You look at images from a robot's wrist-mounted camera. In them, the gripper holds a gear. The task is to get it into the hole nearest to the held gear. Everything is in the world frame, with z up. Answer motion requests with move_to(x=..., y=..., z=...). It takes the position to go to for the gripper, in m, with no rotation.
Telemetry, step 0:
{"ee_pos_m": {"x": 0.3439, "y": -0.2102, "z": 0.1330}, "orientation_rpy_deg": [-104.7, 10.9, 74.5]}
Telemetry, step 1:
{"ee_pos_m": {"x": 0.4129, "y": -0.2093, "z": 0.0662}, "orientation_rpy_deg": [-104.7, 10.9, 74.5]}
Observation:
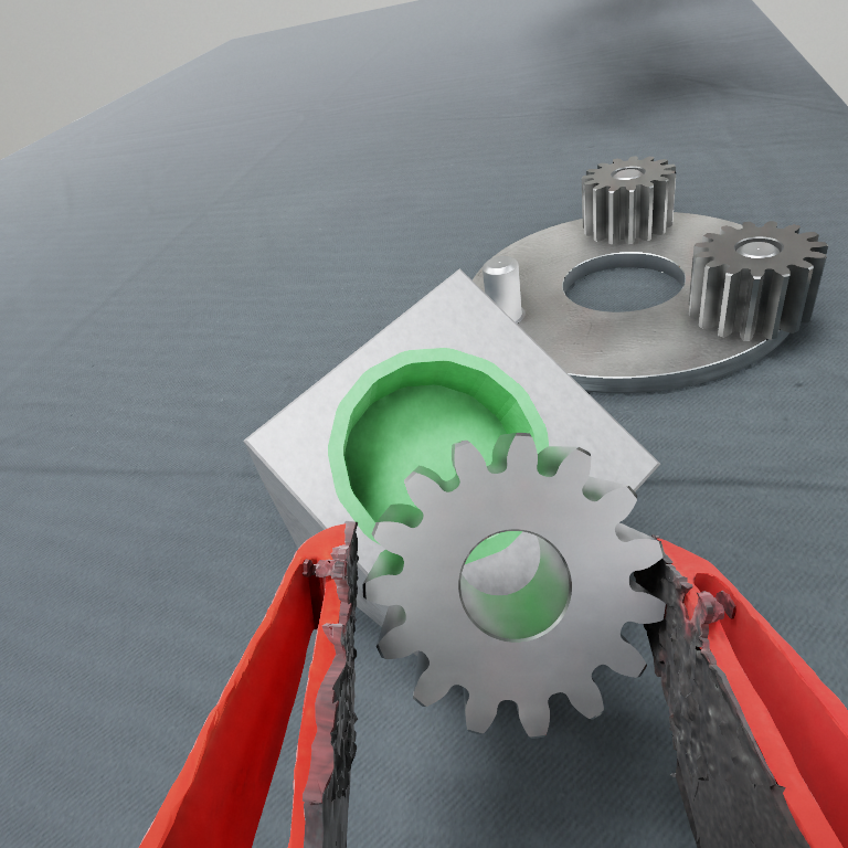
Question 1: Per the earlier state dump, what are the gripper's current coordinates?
{"x": 0.4129, "y": -0.2093, "z": 0.0662}
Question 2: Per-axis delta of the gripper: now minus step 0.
{"x": 0.0690, "y": 0.0009, "z": -0.0668}
